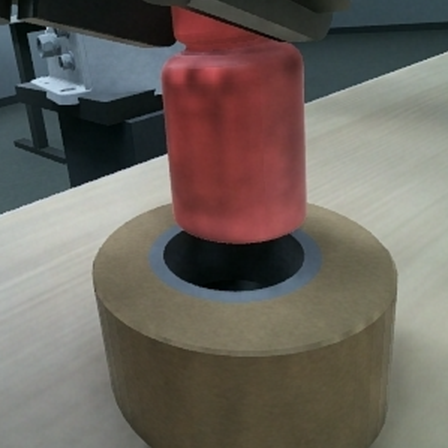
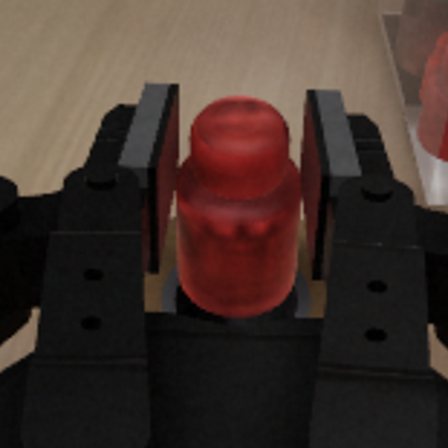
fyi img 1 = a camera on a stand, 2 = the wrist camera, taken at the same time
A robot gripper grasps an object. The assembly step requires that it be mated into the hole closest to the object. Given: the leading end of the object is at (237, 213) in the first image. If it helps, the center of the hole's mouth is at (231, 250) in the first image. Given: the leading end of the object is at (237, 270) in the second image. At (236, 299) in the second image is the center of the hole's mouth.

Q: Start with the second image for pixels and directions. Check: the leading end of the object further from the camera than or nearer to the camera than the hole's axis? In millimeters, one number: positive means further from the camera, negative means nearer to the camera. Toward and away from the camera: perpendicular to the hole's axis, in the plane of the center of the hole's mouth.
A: 4
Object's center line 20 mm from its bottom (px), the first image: (232, 128)
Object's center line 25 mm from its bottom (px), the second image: (238, 207)
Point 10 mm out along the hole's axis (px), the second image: (237, 277)
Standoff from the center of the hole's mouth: 8 mm
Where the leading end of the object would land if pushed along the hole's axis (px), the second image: (236, 288)
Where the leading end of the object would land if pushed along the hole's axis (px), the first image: (239, 244)
